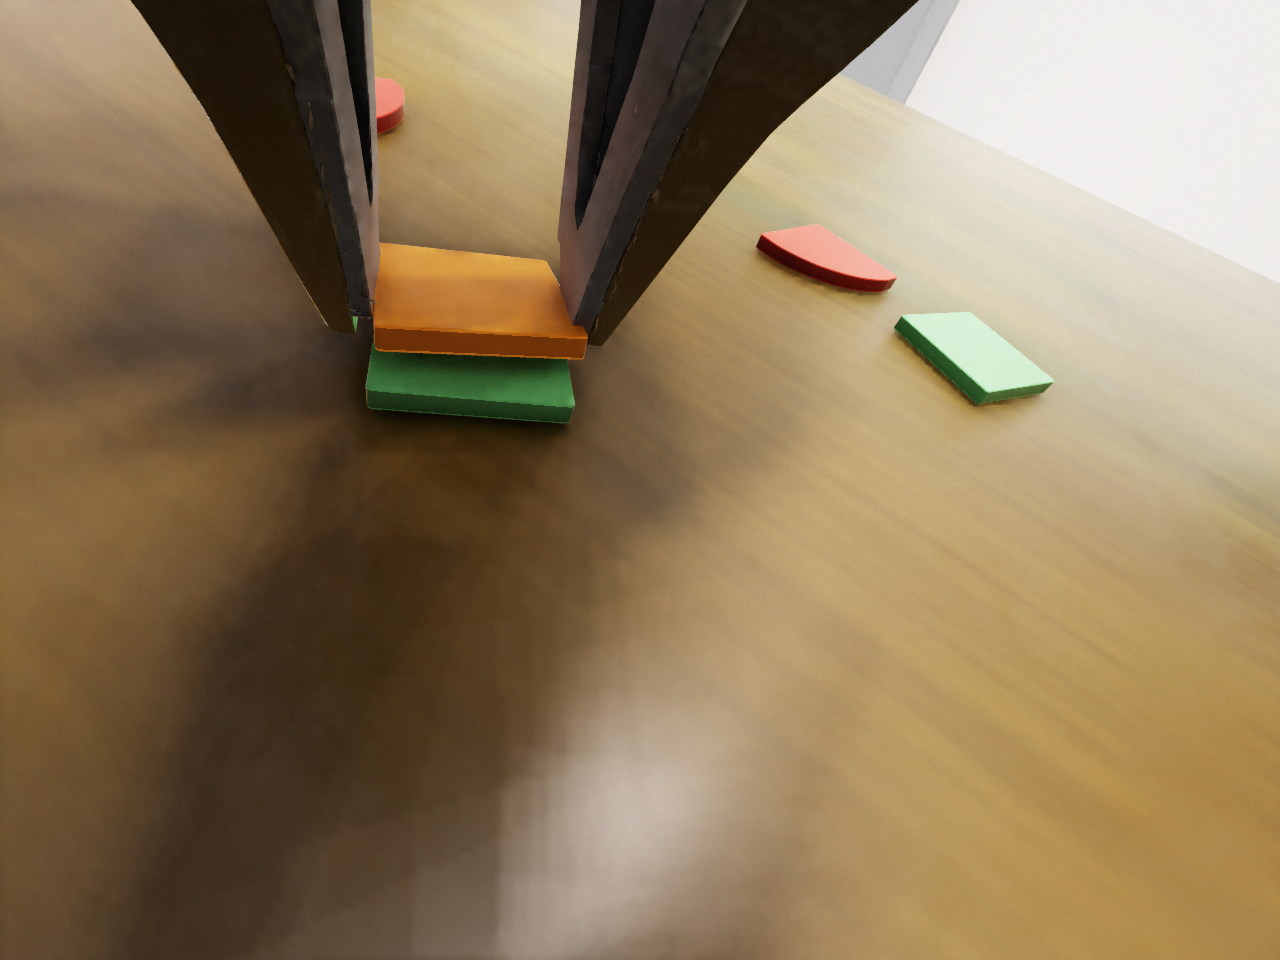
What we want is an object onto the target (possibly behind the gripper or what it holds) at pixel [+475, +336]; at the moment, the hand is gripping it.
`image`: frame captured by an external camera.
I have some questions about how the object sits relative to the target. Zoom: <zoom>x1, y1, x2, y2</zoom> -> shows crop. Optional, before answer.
<zoom>160, 130, 610, 580</zoom>
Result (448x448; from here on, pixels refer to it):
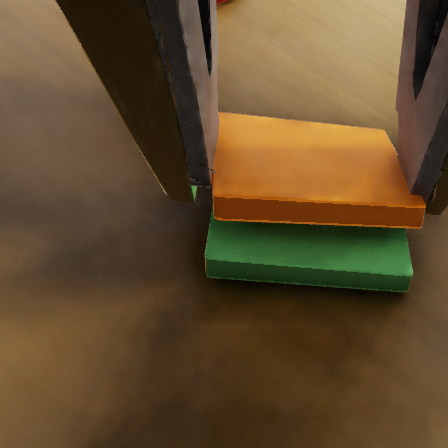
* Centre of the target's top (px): [313, 205]
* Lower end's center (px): [311, 179]
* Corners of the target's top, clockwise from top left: [221, 142], [395, 167], [414, 275], [203, 257]
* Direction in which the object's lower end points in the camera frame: [-0.23, 0.76, 0.61]
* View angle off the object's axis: 65°
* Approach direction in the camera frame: [-0.27, 0.66, 0.70]
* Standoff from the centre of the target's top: 2 mm
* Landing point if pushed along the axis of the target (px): [310, 193]

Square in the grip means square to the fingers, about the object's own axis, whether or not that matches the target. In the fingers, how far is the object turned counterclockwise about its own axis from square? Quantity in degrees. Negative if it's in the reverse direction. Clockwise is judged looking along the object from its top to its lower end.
5

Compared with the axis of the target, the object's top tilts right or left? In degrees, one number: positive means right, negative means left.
-1

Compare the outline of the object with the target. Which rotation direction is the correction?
Clockwise

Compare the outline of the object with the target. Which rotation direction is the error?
Counterclockwise

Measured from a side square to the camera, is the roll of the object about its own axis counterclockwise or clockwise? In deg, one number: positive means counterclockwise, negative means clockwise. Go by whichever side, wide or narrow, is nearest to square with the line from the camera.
9

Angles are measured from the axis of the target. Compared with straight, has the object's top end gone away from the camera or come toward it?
Away

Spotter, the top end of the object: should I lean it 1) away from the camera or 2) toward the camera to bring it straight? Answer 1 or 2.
2

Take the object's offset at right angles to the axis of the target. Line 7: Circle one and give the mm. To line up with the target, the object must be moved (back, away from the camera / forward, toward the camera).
Forward, toward the camera, 3 mm

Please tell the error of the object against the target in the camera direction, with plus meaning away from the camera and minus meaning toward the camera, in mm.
+3 mm

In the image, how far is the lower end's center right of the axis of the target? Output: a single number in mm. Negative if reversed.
-1
